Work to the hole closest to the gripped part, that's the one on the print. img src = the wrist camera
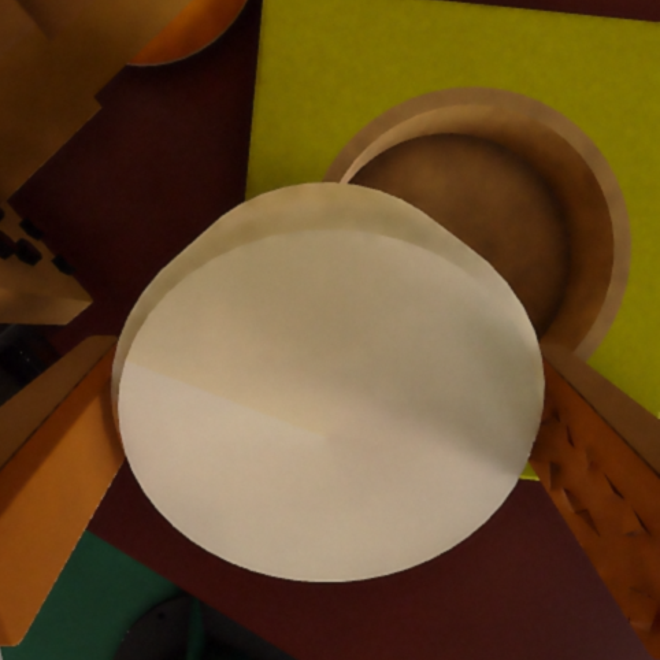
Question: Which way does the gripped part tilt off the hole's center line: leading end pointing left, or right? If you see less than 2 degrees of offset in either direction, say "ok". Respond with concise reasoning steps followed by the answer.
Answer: Leading end at (323, 350)
20 mm back along its center line: (325, 420)
If it were straight, that would be at (326, 369)
The difference has a component of 0.0 px right
At about 8.39 px/mm, that's 0.0 / 8.39 = 0.0 mm
Its back end leans asin(0.0 / 20) = 0° that way
Answer: ok
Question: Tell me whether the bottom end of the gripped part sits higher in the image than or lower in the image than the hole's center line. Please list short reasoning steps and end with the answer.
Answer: Leading end at (323, 350), hole at (466, 256)
Gap along the axis ≈ 11.0 mm
Pushed straight in, it lands at (322, 343)
Its miss has a component of 86.6 px down in the image
Scale that way ≈ 5.51 px/mm
Offset = 86.6 / 5.51 = 15.7 mm
Answer: lower
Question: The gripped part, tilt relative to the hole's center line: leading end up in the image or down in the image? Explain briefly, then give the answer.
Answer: Leading end at (323, 350)
20 mm back along its center line: (325, 420)
If it were straight, that would be at (326, 369)
The difference has a component of 53.2 px down in the image
At about 8.27 px/mm, that's 53.2 / 8.27 = 6.4 mm
Its back end leans asin(6.4 / 20) = 19° that way, so its leading end points up in the image
Answer: up
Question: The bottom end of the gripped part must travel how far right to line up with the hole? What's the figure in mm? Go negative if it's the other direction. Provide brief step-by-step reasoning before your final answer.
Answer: Leading end at (323, 350), hole at (466, 256)
Gap along the axis ≈ 11.0 mm
Pushed straight in, it lands at (322, 343)
Its miss has a component of 142.4 px left
Scale that way ≈ 5.5 px/mm
Offset = 142.4 / 5.5 = 25.9 mm
Answer: 25.9
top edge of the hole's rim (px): (470, 104)
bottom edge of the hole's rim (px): (462, 400)
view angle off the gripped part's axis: 25 degrees
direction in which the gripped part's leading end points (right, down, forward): [0.01, -0.40, 0.91]
